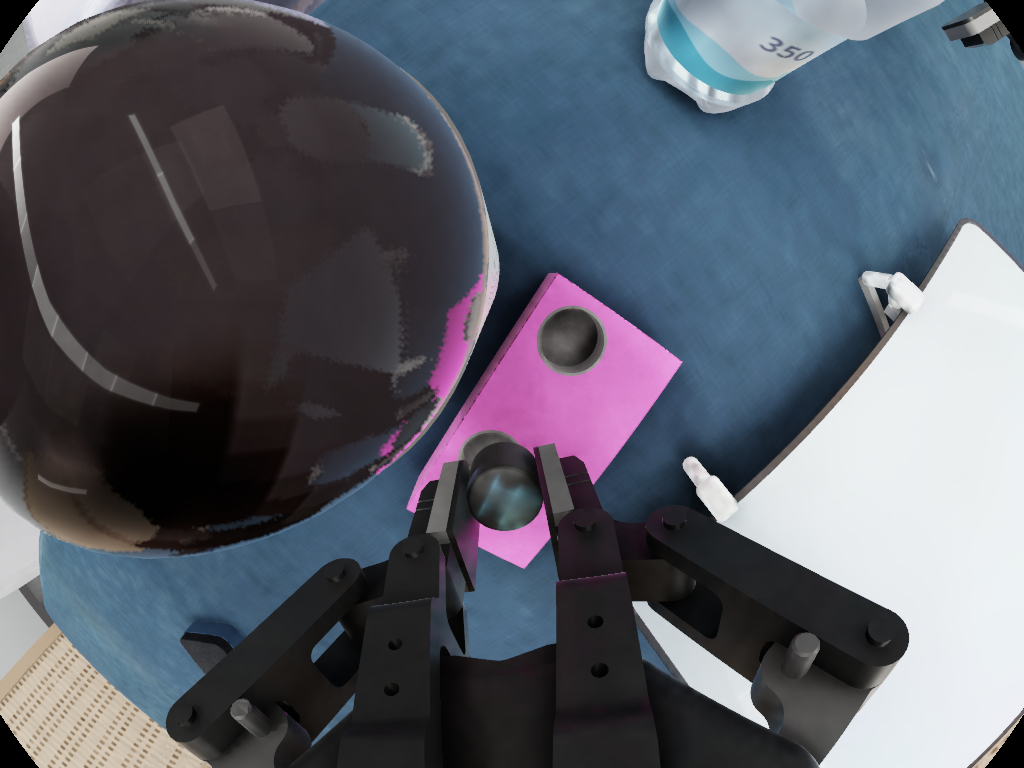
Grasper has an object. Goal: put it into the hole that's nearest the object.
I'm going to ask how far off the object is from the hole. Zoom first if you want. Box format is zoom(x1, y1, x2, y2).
zoom(430, 390, 580, 540)
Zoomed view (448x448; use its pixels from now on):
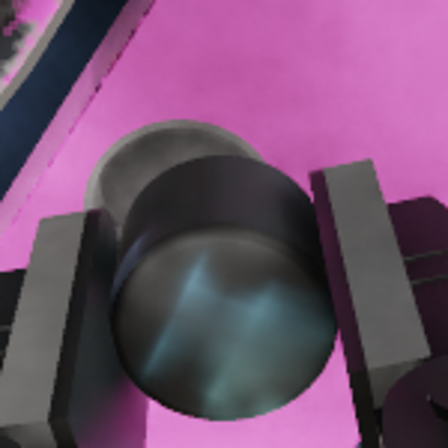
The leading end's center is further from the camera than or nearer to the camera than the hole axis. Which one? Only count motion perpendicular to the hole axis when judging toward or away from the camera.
nearer
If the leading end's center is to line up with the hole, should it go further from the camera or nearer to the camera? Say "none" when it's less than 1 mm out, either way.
further
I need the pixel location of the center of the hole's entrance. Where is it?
(182, 211)
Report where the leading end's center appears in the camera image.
(223, 248)
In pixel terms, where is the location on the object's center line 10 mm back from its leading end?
(223, 292)
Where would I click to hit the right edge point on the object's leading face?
(325, 251)
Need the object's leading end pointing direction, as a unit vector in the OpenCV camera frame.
[-0.02, -0.25, 0.97]
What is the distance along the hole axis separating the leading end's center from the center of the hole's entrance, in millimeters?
22
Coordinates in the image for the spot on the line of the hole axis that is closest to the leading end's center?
(176, 295)
